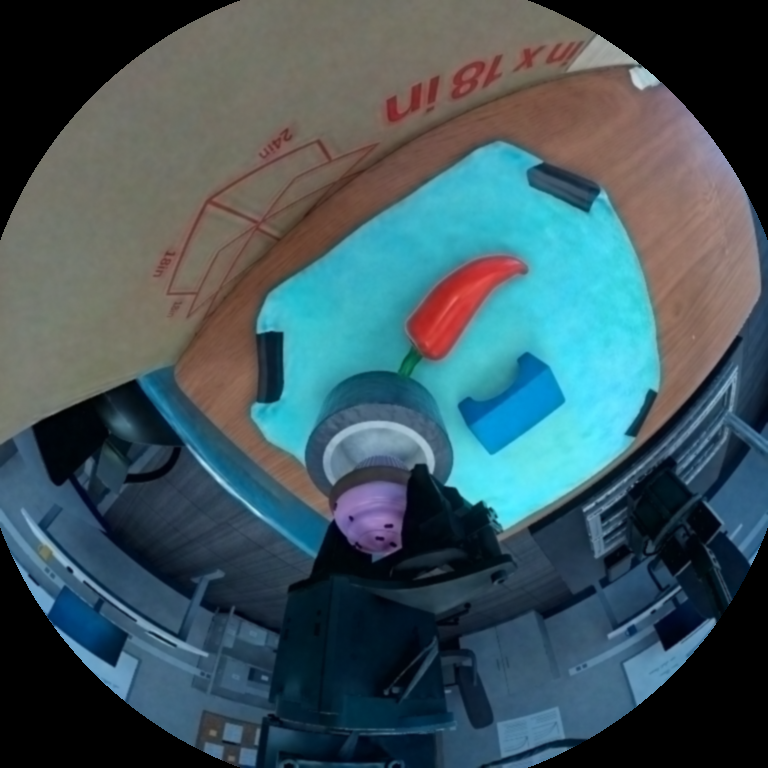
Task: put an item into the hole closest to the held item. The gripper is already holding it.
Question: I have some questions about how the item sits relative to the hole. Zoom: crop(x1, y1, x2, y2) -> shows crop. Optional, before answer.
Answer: crop(270, 390, 480, 600)
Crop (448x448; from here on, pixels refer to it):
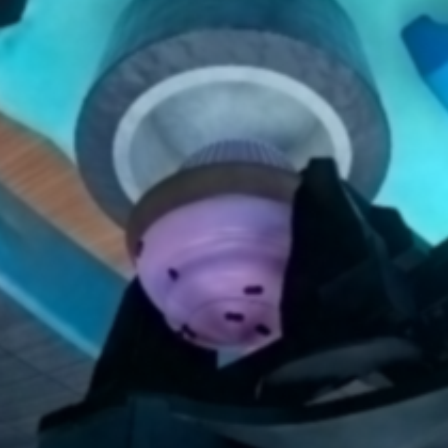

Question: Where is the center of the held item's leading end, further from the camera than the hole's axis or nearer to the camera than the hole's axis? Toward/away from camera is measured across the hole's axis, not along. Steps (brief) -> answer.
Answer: Leading end at x=237, y=181, hole at x=232, y=166
Gap along the axis ≈ 1.4 mm
Pushed straight in, it lands at x=237, y=177
Its miss has a component of 10.9 px further from the camera
Scale that way ≈ 2.8 px/mm
Offset = 10.9 / 2.8 = 3.9 mm
Final answer: further
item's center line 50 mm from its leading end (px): x=237, y=341
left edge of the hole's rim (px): x=129, y=162
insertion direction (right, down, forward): [0.00, -0.41, 0.91]
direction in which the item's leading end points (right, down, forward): [-0.01, -0.40, 0.92]
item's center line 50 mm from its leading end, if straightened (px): x=235, y=343
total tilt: 1°
